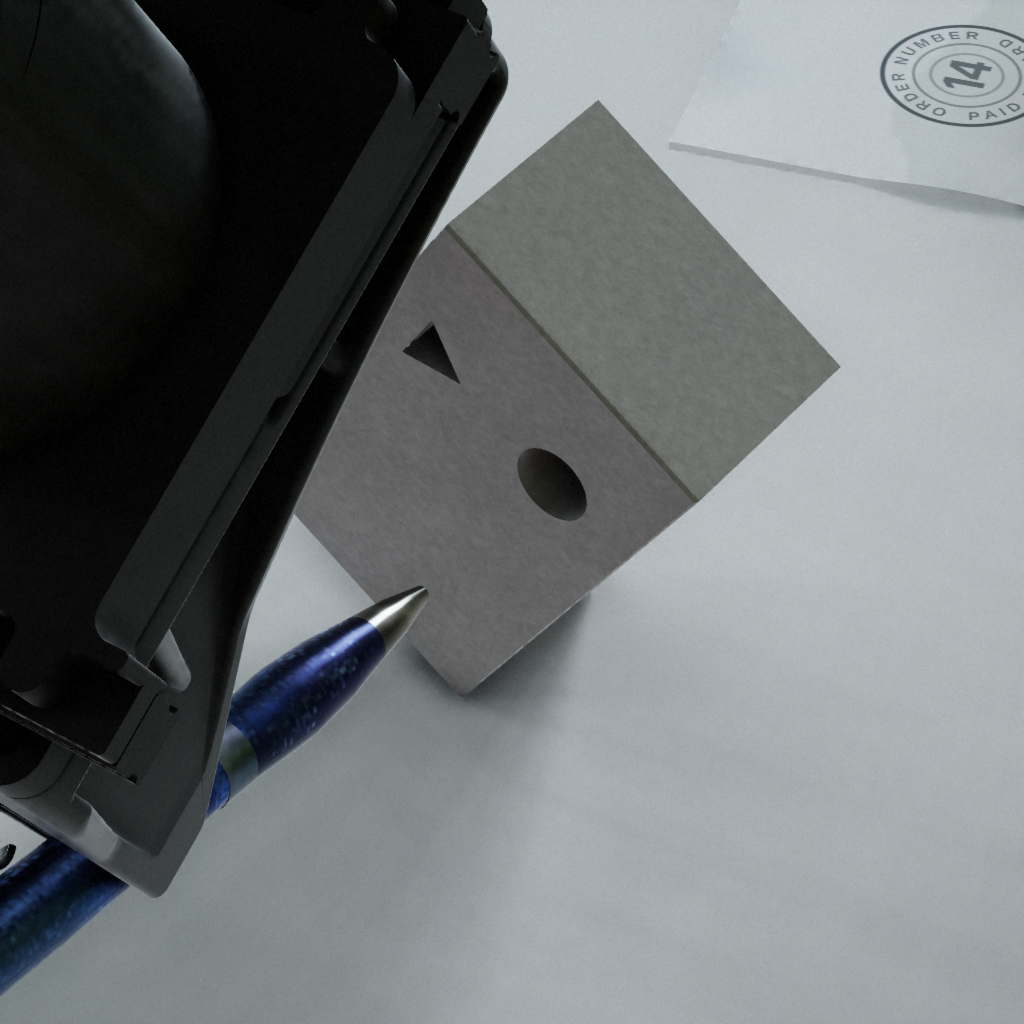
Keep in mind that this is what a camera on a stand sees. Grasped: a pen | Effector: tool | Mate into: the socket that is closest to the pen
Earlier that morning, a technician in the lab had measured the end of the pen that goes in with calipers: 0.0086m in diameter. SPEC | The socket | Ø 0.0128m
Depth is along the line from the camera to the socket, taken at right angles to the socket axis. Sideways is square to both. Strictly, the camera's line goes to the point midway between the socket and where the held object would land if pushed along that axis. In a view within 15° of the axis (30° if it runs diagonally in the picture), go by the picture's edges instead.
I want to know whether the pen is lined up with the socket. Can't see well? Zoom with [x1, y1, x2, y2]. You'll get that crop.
[290, 270, 740, 720]
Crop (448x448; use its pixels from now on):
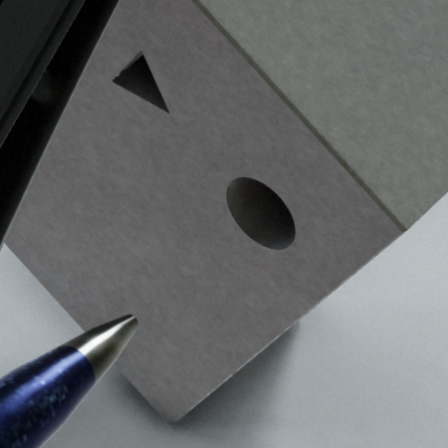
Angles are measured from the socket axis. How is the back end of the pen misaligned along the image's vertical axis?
Tilted up
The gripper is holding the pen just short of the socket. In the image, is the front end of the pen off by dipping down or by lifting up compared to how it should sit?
down
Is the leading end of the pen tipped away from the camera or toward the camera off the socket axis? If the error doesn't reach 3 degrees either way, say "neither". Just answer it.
away
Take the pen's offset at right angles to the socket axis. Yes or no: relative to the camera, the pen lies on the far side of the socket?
No
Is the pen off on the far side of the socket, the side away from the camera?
No
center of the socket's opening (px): (260, 213)
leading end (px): (131, 321)
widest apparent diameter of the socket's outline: 87 px
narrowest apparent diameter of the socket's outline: 49 px
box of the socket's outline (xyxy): [226, 177, 295, 249]
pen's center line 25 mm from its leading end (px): (26, 407)
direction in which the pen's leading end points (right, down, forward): [0.56, -0.45, 0.70]
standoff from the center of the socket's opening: 34.3 mm
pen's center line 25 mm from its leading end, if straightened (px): (17, 425)
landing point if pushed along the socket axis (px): (278, 188)
